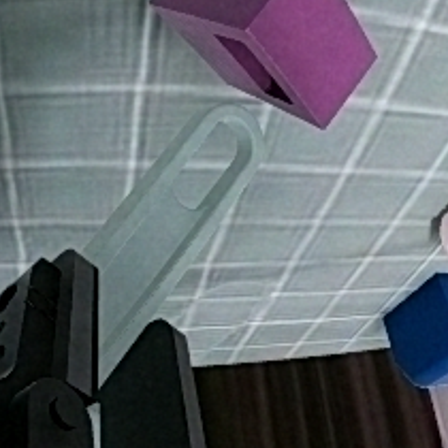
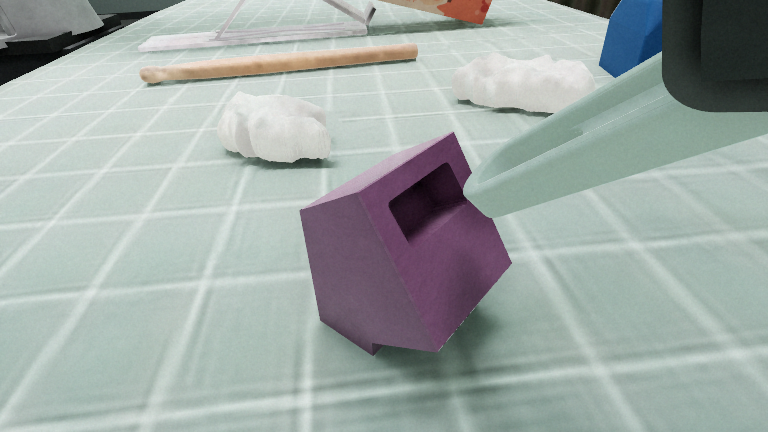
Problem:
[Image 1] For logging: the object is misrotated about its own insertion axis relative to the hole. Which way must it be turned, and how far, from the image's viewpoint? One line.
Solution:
clockwise 14 degrees

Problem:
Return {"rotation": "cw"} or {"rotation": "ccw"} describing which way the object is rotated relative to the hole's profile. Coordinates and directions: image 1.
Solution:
{"rotation": "ccw"}

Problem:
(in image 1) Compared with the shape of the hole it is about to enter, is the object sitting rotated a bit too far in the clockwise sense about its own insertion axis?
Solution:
No

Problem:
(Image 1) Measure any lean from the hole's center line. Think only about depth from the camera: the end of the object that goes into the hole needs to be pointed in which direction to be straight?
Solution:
Toward the camera

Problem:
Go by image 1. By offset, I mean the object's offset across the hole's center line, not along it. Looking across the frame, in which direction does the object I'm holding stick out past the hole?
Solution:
To the right.

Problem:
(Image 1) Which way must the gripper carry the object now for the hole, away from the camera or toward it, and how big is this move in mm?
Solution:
Toward the camera, 6.3 mm.
